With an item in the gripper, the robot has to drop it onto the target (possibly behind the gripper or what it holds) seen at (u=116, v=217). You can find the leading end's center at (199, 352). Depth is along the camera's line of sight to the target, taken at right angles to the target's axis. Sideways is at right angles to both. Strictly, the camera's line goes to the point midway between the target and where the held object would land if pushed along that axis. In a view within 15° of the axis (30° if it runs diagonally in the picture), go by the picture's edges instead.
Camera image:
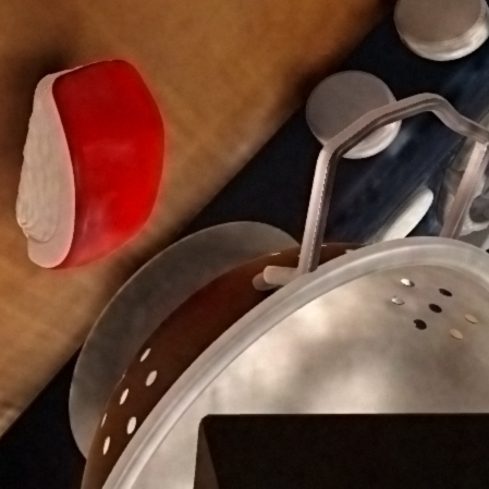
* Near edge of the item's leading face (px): (130, 272)
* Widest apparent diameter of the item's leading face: 302 px
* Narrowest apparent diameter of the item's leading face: 192 px
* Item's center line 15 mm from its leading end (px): (245, 405)
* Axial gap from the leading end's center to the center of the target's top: 38.8 mm
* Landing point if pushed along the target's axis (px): (96, 225)
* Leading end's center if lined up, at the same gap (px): (221, 339)
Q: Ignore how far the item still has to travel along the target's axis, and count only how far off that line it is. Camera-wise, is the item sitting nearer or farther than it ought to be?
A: nearer
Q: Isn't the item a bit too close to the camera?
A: Yes
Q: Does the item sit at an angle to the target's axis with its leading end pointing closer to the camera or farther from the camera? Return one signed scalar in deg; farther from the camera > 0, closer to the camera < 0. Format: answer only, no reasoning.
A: +13
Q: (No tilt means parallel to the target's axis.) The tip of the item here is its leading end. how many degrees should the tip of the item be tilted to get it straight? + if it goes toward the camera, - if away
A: +13°
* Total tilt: 13°
